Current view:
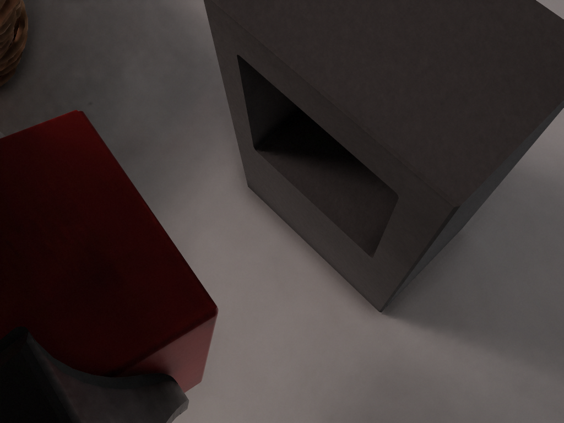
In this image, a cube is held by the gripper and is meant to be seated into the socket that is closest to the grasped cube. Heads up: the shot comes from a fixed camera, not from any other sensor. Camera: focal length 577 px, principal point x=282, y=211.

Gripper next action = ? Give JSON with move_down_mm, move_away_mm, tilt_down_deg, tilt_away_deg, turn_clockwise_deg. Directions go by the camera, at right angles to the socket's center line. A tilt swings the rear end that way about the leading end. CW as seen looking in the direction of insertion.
{"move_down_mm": 10.4, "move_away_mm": 18.4, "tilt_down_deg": 13, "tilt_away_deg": 12, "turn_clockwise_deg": 0}

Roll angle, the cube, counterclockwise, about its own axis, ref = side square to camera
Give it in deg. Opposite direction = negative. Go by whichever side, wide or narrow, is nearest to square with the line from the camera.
22
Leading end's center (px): x=149, y=257
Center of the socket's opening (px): x=312, y=167
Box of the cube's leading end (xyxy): [80, 105, 222, 380]
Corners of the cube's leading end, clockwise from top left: x=80, y=105, x=222, y=309, x=204, y=380, x=103, y=225
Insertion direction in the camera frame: [0.71, -0.67, 0.21]
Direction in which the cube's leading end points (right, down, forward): [0.79, -0.45, 0.42]
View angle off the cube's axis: 79°
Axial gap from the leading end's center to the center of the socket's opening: 47.1 mm
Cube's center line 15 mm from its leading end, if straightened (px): x=95, y=306
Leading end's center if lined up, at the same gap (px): x=179, y=290
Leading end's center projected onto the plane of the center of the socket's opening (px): x=301, y=120
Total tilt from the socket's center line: 18°
